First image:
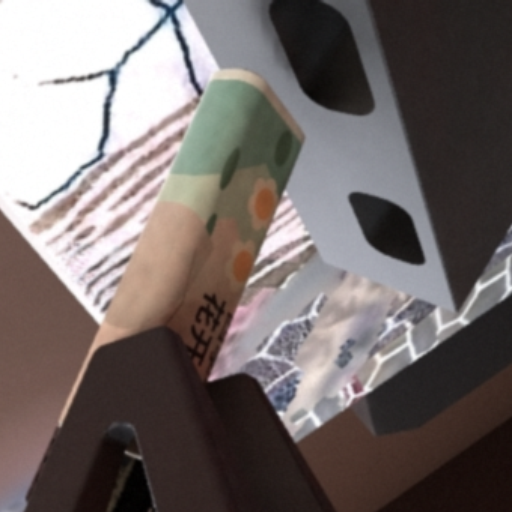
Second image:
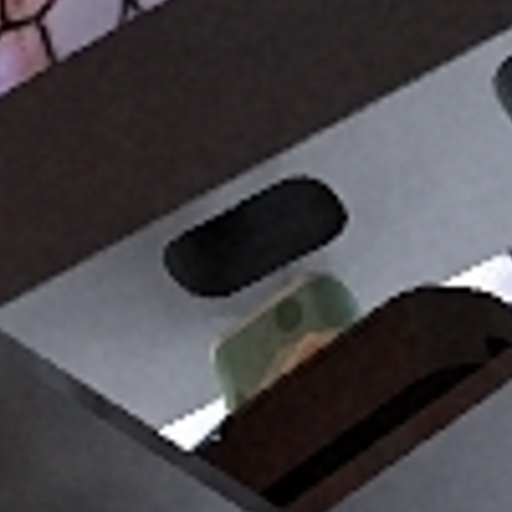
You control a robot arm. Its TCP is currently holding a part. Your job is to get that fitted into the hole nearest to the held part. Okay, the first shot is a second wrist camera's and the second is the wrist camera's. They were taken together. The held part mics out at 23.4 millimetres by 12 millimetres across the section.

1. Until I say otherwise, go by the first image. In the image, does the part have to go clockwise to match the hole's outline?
Yes.
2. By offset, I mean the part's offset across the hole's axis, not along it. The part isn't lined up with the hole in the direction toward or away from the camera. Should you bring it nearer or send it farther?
Nearer
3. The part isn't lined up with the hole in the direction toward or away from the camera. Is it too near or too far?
Too far
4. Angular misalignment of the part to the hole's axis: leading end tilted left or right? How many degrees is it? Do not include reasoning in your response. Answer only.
12° left
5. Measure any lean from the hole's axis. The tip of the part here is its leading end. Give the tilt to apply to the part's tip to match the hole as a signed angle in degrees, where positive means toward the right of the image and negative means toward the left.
+12°
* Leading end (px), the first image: (260, 105)
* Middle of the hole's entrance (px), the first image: (323, 60)
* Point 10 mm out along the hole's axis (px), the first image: (294, 100)
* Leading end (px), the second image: (281, 325)
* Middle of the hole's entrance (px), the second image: (255, 239)
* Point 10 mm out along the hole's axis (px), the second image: (268, 287)
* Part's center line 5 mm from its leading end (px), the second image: (289, 345)
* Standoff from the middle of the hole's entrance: 14 mm
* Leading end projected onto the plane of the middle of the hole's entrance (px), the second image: (263, 259)
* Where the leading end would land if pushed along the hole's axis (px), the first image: (300, 51)
